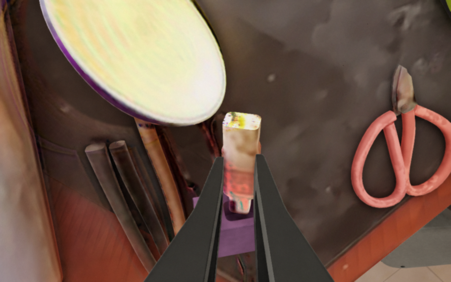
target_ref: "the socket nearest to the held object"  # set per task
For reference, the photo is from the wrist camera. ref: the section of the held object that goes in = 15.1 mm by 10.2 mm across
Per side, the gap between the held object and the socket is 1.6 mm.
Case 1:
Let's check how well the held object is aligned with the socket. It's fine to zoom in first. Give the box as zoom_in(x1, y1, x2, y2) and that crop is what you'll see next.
zoom_in(180, 140, 290, 250)
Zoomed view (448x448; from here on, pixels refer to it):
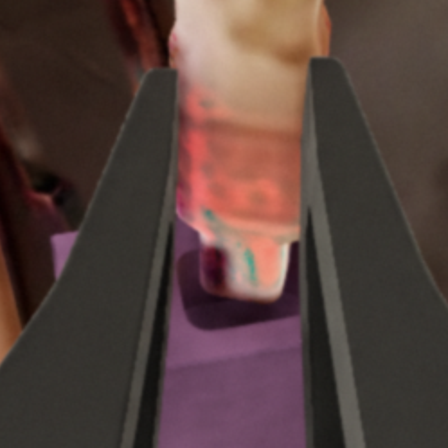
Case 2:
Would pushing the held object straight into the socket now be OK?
Not yet. Twist the held object 24° anticlockwise, as seen from its tail end. Then guide it straight in.
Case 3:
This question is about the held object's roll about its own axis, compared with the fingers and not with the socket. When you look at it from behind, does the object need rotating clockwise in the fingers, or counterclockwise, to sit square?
counterclockwise
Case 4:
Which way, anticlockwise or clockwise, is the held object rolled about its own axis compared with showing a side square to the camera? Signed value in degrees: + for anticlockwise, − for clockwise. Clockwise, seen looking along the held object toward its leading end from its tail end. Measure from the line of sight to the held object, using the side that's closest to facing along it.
-11
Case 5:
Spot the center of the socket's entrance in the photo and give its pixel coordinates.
(246, 281)
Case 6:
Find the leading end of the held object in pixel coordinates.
(245, 268)
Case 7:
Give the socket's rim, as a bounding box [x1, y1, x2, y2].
[171, 232, 325, 334]
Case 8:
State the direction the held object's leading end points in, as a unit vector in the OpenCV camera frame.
[0.03, 0.75, 0.66]
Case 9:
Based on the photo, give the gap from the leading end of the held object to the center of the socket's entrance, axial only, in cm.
0.30 cm
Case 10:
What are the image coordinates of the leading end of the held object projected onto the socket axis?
(246, 267)
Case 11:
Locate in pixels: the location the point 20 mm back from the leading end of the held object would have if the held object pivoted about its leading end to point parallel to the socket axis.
(245, 168)
